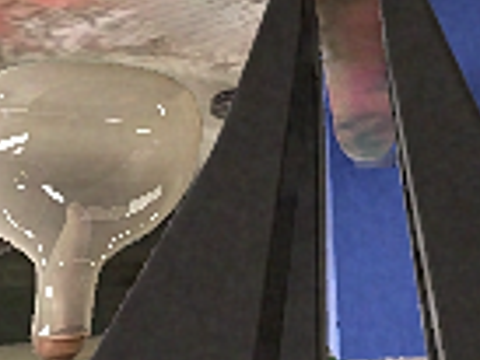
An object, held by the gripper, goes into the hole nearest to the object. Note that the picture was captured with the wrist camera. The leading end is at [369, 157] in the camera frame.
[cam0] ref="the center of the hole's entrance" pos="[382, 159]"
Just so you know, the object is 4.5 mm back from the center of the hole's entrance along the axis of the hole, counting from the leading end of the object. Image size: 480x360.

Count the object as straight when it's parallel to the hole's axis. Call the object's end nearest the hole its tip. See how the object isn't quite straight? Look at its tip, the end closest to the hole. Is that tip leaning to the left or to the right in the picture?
Right
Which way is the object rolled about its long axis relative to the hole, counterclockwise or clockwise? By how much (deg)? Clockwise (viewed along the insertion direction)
Clockwise, 1°
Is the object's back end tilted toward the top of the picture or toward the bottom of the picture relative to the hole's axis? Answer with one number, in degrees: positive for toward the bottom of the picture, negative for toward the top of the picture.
-19
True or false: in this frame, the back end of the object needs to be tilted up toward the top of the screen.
False
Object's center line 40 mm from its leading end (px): [353, 41]
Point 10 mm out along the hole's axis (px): [390, 152]
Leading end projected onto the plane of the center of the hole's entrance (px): [366, 160]
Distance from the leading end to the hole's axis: 4 mm
